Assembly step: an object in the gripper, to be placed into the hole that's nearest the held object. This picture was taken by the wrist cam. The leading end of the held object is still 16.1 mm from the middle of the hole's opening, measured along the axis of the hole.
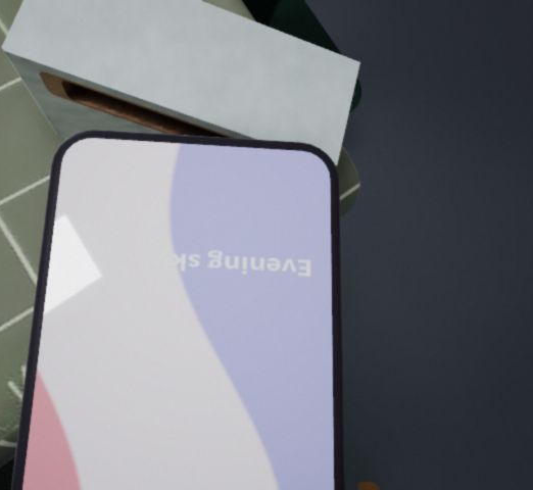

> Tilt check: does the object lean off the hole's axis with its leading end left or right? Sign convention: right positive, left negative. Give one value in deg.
-14
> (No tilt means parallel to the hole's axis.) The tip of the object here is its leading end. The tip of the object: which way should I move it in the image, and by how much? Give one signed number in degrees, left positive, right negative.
-14°
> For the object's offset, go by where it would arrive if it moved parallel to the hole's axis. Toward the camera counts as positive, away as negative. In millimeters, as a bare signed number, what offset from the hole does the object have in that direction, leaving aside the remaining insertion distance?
28.8
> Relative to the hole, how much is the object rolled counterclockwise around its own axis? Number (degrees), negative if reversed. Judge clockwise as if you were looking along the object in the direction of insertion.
6
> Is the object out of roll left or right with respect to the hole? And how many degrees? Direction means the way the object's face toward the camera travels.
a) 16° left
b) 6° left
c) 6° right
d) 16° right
b
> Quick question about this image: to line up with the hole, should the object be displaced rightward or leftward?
It should be displaced leftward.
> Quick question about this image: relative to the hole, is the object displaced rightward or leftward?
It's displaced rightward.
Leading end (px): [199, 141]
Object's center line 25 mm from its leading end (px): [194, 236]
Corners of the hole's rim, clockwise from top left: [59, 78], [269, 151], [260, 164], [68, 98]
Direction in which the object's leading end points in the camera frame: [0.04, -0.99, 0.15]
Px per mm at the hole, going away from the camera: 1.4
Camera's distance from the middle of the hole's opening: 12.2 cm
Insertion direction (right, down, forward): [0.27, -0.94, 0.18]
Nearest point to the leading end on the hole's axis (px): [153, 166]
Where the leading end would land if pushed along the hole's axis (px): [216, 88]
